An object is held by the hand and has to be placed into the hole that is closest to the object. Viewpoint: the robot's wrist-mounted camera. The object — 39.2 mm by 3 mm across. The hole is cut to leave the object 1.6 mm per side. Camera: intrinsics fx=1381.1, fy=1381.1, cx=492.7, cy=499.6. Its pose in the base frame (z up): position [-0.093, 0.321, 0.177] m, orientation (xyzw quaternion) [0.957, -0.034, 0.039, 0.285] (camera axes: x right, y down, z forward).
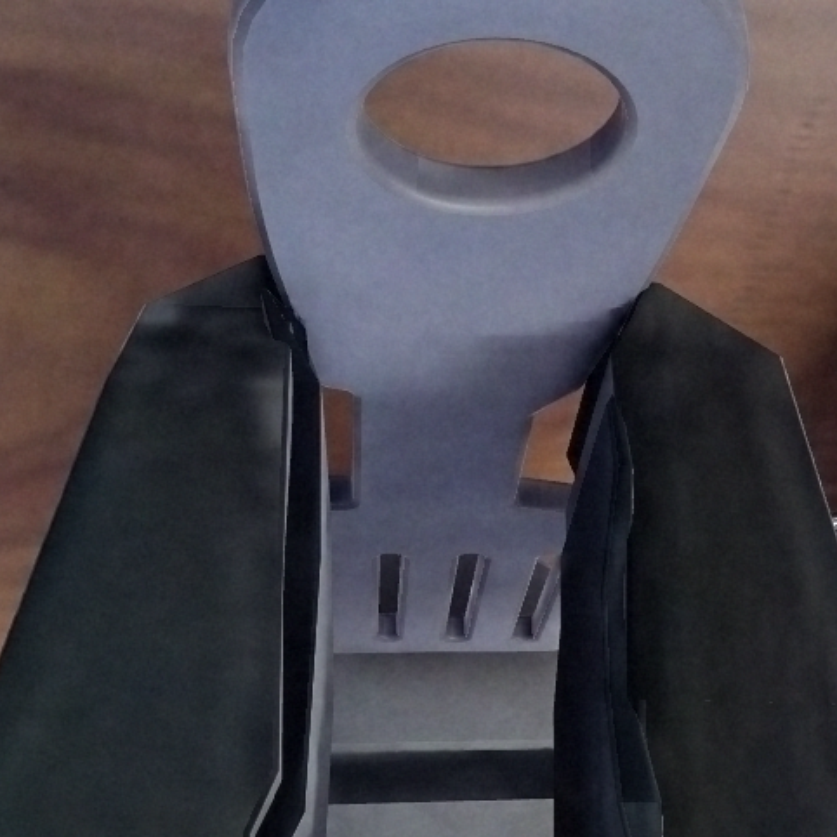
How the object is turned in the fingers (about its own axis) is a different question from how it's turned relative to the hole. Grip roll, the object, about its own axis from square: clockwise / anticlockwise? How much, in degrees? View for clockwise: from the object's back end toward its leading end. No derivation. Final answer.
1 degree anticlockwise

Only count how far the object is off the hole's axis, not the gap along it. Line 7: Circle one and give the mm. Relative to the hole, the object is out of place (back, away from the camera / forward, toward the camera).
Back, away from the camera, 14 mm

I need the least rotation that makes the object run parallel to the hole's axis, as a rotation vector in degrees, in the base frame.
[-2, 1, -1]

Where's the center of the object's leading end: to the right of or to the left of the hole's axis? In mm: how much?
2 mm right

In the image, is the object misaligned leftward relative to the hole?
No

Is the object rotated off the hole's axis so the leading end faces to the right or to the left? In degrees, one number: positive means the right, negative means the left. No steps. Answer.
0

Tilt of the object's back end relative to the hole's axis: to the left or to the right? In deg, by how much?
0 degrees

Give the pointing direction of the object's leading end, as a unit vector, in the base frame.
[-0.07, -0.82, -0.56]

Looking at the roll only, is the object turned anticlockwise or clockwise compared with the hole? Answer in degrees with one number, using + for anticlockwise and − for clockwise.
-2

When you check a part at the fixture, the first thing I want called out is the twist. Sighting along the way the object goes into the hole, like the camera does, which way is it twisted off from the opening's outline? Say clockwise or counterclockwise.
clockwise

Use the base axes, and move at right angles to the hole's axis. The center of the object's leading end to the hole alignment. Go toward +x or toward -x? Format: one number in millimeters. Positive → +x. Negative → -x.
-4

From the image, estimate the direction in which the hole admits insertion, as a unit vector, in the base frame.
[-0.08, -0.84, -0.54]

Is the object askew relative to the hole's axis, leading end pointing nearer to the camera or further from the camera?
Further

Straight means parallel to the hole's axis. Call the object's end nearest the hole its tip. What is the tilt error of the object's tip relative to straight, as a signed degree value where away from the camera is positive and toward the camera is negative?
+2°
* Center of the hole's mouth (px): (386, 772)
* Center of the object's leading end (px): (419, 642)
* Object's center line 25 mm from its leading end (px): (428, 559)
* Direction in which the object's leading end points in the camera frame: [-0.08, 0.39, 0.92]
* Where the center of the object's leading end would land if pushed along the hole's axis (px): (419, 642)
